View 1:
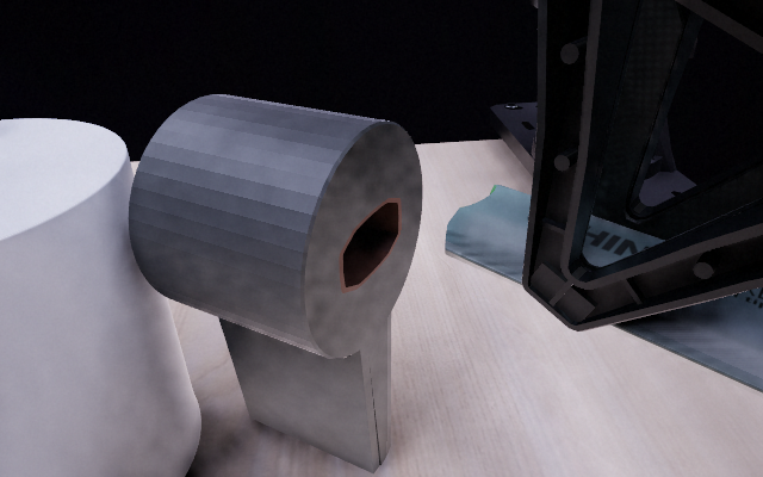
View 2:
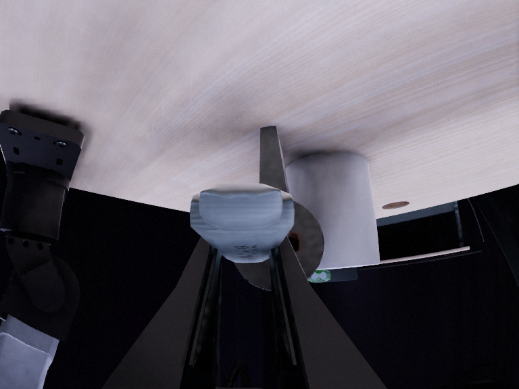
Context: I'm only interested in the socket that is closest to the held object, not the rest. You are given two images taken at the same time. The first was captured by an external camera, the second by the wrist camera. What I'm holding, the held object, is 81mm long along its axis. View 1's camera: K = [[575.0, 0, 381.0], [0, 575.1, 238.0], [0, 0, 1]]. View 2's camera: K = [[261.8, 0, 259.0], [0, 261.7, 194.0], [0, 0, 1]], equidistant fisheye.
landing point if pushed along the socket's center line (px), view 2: (255, 253)

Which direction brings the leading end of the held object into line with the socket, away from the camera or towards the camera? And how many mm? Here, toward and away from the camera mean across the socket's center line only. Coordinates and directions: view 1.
7.6 mm towards

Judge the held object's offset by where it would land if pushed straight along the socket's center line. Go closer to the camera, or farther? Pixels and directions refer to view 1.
Closer.
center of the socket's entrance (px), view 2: (276, 243)

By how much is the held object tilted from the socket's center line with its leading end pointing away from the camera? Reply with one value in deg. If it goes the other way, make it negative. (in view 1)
9

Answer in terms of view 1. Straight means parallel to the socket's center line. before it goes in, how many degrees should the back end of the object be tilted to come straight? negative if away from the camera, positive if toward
-9°

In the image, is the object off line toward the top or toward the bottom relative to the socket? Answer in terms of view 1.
Toward the top

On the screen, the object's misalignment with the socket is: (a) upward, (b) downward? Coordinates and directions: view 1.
(a) upward
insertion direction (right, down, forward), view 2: [0.18, 0.29, 0.94]
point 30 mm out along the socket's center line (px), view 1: (497, 275)
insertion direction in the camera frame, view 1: [-0.88, -0.23, 0.42]
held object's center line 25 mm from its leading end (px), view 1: (578, 258)
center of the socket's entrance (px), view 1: (373, 243)

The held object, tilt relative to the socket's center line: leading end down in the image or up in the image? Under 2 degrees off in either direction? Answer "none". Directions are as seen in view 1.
up

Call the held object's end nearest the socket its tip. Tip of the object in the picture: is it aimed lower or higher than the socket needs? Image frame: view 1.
higher
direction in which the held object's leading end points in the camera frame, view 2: [-0.02, 0.34, 0.94]
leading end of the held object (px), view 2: (247, 250)
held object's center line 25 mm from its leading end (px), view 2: (246, 242)
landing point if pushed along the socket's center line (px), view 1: (397, 201)
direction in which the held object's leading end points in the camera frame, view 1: [-0.76, -0.35, 0.54]
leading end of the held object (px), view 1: (475, 218)

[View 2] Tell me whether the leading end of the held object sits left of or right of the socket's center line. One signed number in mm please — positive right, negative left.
-12.3
